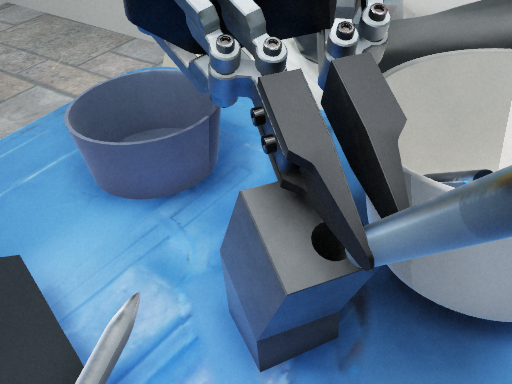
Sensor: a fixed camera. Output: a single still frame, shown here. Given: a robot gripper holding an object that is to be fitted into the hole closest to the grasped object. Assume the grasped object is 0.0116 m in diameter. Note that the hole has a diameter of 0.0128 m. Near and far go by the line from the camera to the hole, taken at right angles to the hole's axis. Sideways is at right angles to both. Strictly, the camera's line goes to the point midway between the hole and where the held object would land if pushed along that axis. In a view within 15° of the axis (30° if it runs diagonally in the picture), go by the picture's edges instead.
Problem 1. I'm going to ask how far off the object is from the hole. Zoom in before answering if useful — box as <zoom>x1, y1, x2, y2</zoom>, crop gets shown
<zoom>230, 130, 430, 330</zoom>
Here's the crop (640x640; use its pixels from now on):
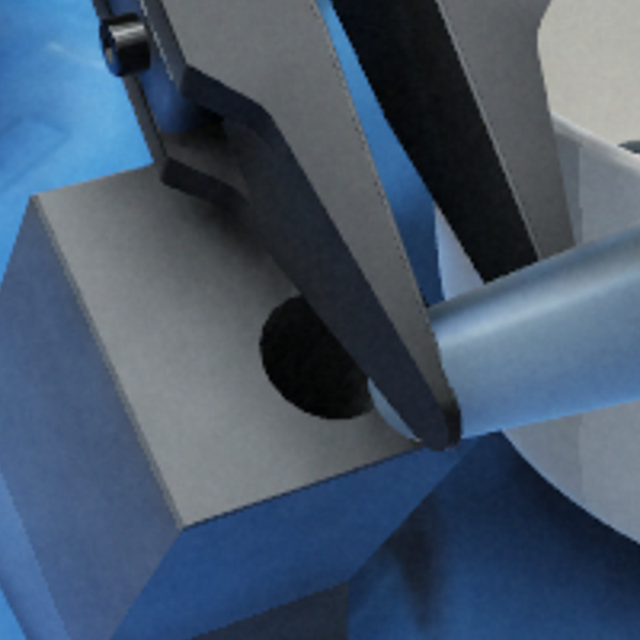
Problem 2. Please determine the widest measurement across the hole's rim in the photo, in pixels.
142
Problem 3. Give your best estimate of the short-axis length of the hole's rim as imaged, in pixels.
118
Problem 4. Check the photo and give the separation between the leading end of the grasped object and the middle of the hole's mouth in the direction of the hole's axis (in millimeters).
4
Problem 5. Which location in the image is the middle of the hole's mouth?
(327, 355)
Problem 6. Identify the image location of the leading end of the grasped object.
(430, 377)
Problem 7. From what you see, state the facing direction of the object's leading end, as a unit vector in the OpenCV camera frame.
[-0.15, 0.20, 0.97]
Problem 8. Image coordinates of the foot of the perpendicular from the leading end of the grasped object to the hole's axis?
(340, 337)
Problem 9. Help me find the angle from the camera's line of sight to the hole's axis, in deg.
32.0
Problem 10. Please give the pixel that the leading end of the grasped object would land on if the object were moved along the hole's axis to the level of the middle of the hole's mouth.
(416, 394)
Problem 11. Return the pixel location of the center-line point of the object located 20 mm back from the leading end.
(514, 351)
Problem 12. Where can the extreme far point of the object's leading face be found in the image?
(470, 330)
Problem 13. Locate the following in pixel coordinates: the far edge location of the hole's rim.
(364, 308)
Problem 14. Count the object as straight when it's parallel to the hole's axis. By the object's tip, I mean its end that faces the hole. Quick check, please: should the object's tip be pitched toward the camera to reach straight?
Yes
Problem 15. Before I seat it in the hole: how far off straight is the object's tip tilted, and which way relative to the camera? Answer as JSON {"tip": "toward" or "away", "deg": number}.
{"tip": "away", "deg": 16.5}
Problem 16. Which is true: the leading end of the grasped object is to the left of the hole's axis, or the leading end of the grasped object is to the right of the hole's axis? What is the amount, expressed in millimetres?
8 mm right
